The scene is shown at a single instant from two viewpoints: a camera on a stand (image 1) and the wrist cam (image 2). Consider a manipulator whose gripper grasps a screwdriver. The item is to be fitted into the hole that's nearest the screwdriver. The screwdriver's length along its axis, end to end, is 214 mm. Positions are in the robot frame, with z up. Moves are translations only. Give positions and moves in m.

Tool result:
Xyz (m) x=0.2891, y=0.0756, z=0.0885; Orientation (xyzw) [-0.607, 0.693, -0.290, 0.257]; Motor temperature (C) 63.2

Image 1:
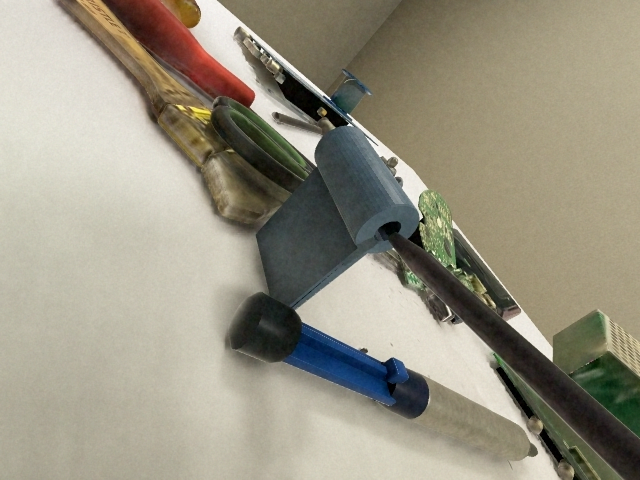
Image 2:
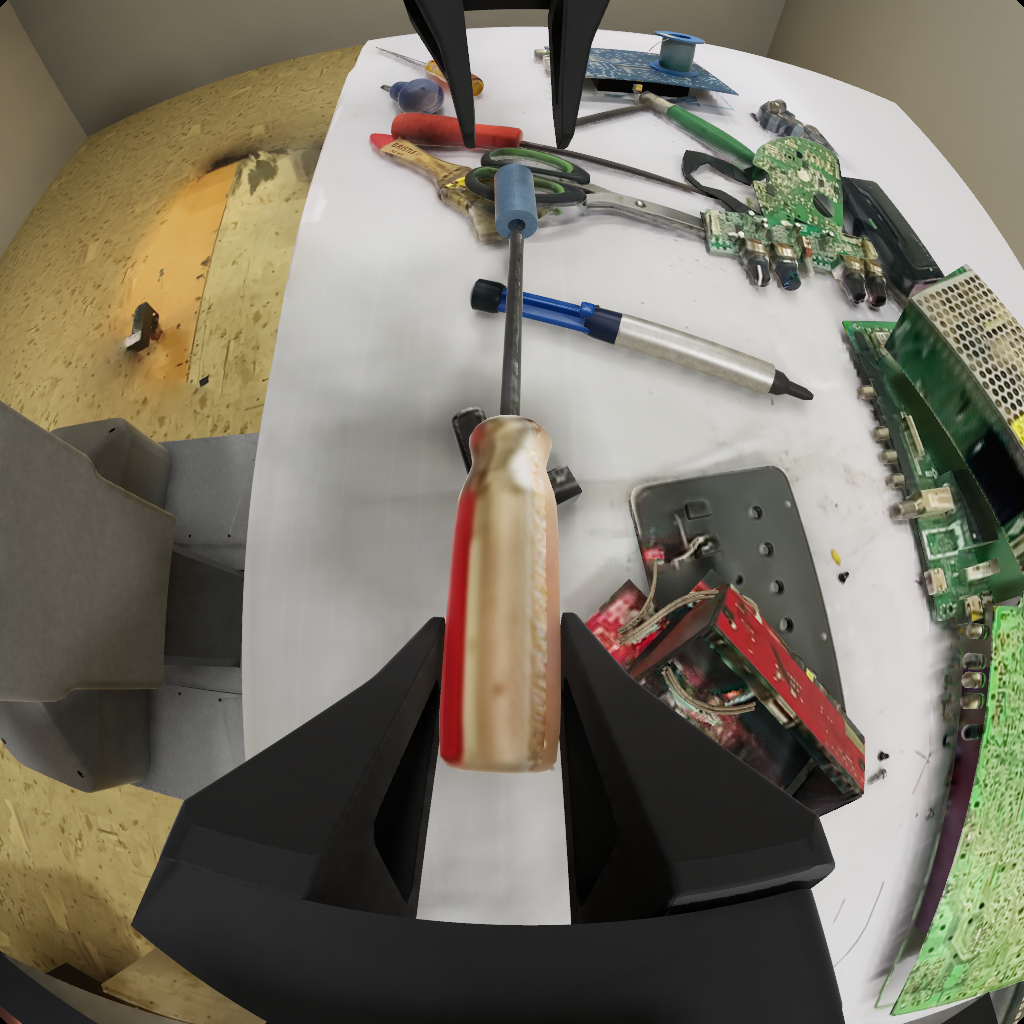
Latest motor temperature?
63.2 C
